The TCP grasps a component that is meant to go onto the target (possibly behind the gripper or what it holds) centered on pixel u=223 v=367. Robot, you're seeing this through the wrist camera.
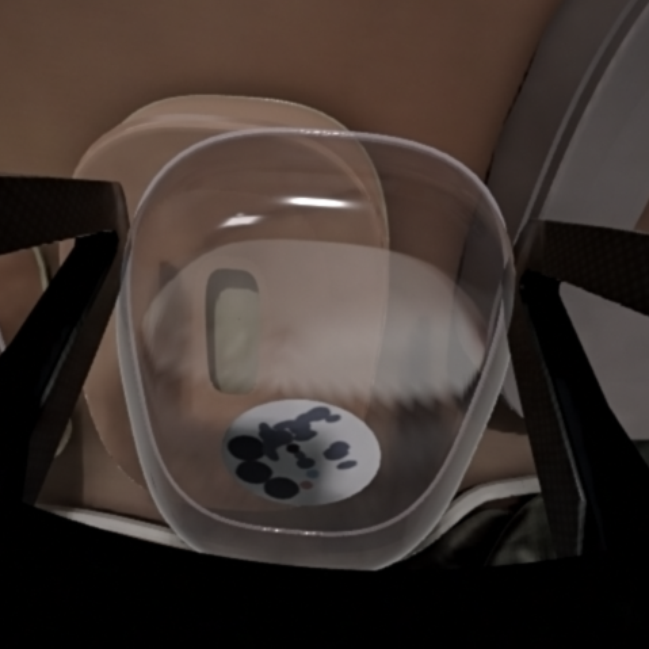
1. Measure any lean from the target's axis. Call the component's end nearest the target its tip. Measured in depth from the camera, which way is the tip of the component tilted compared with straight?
Toward the camera

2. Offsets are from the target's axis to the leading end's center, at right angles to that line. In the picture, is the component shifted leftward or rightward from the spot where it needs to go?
It's shifted rightward.
